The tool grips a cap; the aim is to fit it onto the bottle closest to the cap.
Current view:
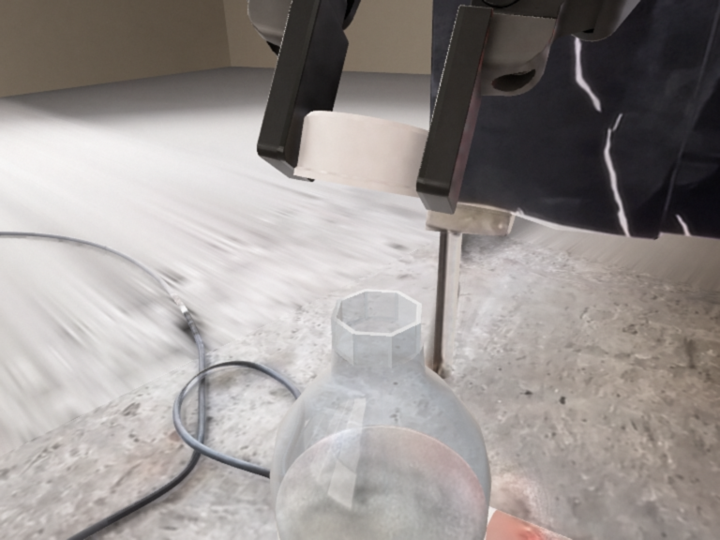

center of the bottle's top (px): (377, 310)
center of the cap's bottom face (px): (362, 187)
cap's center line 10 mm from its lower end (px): (370, 143)
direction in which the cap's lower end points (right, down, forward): [-0.17, 0.97, 0.17]
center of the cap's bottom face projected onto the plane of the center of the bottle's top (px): (365, 327)
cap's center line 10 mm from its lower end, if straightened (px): (361, 143)
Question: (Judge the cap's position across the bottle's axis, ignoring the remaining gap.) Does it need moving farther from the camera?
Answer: Yes.
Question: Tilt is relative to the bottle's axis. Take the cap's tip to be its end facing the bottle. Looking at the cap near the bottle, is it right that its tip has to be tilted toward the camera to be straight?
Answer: No
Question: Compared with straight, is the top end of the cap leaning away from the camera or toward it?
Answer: Away
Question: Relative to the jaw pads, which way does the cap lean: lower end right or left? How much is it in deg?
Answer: 0°
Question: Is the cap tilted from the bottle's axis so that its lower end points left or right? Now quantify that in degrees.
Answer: left, 11°
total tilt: 20°
